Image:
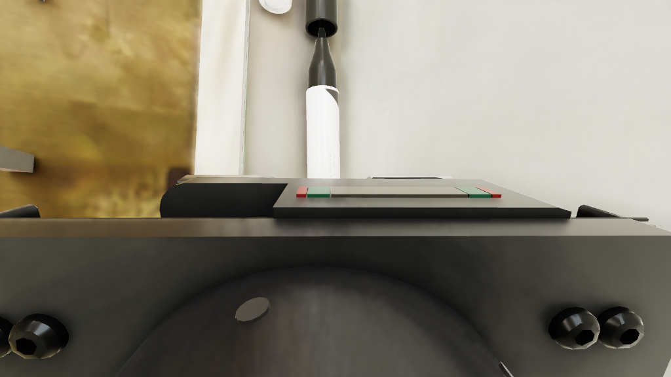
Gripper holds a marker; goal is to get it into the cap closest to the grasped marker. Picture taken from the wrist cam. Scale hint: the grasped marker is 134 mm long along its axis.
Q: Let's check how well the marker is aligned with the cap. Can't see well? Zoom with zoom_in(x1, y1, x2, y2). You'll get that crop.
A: zoom_in(270, 0, 370, 100)
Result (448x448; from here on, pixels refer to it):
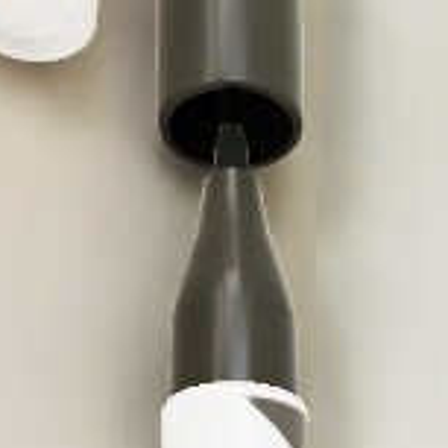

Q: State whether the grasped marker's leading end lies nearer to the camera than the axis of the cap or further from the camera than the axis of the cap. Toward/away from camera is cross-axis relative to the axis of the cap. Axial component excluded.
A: Nearer

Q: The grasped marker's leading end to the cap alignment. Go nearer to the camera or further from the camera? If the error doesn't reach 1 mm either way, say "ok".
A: Further

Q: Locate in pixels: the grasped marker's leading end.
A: (230, 121)

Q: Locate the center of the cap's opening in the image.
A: (230, 129)

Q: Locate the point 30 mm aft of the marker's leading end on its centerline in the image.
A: (234, 372)

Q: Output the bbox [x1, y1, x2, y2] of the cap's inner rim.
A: [168, 89, 293, 165]

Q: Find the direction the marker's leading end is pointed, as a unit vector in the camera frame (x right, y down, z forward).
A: [-0.01, -1.00, 0.01]

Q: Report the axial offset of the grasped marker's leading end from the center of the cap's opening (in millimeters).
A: 0.8 mm

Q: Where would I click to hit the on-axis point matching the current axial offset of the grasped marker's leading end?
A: (231, 136)

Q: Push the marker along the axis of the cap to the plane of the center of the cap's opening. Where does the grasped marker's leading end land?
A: (230, 115)
